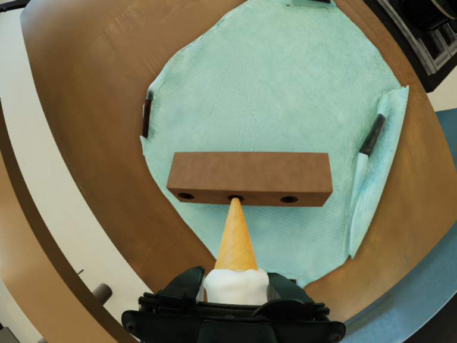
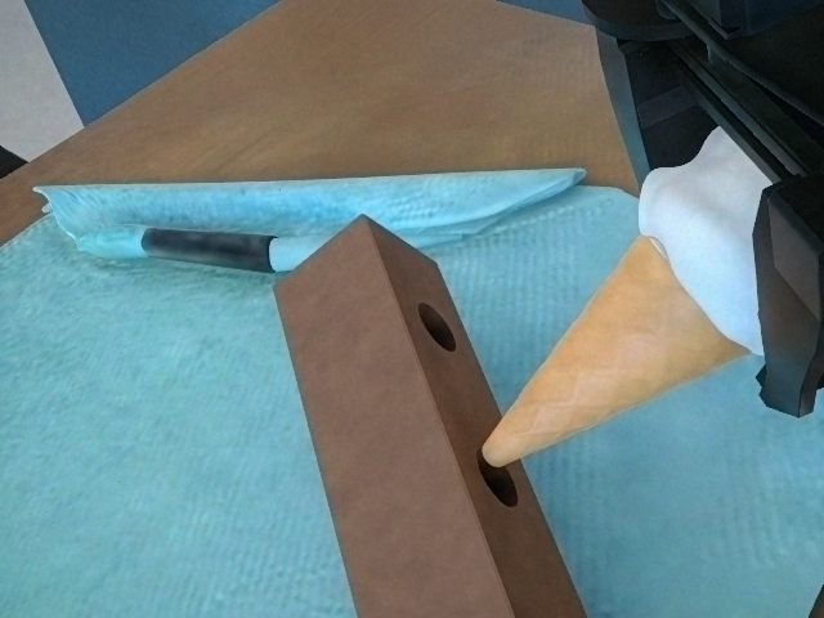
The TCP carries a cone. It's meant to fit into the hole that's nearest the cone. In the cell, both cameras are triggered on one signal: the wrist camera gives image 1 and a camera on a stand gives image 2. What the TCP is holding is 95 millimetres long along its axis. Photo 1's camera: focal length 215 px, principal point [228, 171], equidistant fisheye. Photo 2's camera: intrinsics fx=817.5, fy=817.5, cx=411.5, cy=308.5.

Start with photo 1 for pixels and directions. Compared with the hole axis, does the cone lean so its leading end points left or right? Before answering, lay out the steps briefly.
Leading end at [235, 198]
50 mm back along its center line: [236, 266]
If it were straight, that would be at [228, 266]
The difference has a component of 7.4 px right
At about 1.5 px/mm, that's 7.4 / 1.5 = 4.9 mm
Its tail end leans asin(4.9 / 50) = 6° that way, so its leading end points left
Answer: left
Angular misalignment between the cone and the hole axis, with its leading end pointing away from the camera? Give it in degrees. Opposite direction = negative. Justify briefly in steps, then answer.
If it were straight, the cone would be seen about 69° from end-on
It's seen about 67° from end-on
Its tail end leans 69 - 67 = 2° toward the camera, so its leading end points away from the camera
Answer: 2
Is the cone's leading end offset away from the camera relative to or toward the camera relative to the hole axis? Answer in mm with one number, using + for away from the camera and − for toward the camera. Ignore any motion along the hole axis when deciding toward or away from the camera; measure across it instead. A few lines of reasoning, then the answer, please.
Photo 1: leading end at [235, 198], hole at [235, 198]
Photo 2: leading end at [486, 459], hole at [497, 476]
Let g be the gap along the axis, d the offset away from photo 1's camera, and s the offset to the right in photo 1
s ≈ -0.3 mm
In photo 1 it looks -0.2 mm out along the axis: 0.94 g + 0.35 d = -0.2
In photo 2 it looks -4.0 mm across the axis (down is positive): 0.56 d - 0.83 s = -4.0
Solving: g = 2.6 mm, d = -7.6 mm
Answer: -7.6
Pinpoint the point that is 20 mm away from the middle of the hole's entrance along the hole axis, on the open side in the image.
[233, 223]
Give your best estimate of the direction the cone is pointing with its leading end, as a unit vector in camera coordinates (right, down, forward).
[0.00, -0.86, 0.51]
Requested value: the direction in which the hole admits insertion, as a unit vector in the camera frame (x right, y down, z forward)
[0.10, -0.88, 0.46]
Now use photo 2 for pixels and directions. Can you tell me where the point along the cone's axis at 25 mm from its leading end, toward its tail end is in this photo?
[580, 384]
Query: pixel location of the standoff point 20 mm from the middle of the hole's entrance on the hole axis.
[575, 429]
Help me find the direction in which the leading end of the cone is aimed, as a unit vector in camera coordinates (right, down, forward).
[-0.70, 0.64, 0.31]
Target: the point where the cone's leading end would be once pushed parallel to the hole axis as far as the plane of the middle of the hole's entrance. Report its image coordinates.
[477, 466]
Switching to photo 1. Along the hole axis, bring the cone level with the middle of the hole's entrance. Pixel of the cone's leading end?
[235, 194]
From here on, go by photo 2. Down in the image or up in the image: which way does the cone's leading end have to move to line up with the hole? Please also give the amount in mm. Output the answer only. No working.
4.1 mm down
